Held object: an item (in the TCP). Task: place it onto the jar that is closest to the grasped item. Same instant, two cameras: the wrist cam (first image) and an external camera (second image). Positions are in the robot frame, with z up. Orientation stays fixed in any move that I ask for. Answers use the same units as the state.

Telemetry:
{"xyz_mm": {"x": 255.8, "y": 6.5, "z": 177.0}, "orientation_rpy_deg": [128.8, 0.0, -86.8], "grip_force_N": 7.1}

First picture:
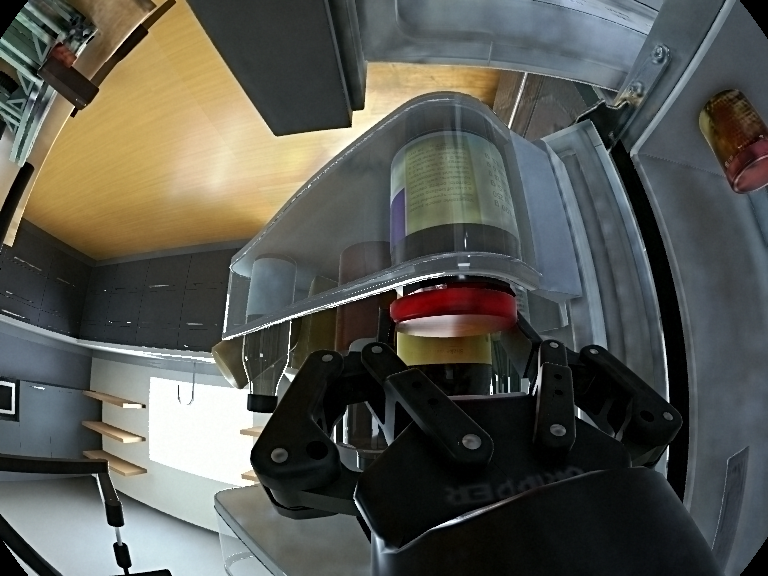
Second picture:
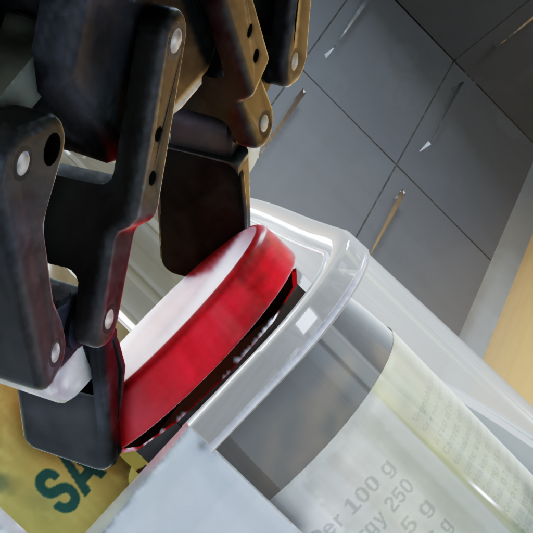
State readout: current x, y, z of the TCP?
{"x": 255.8, "y": 6.5, "z": 177.0}
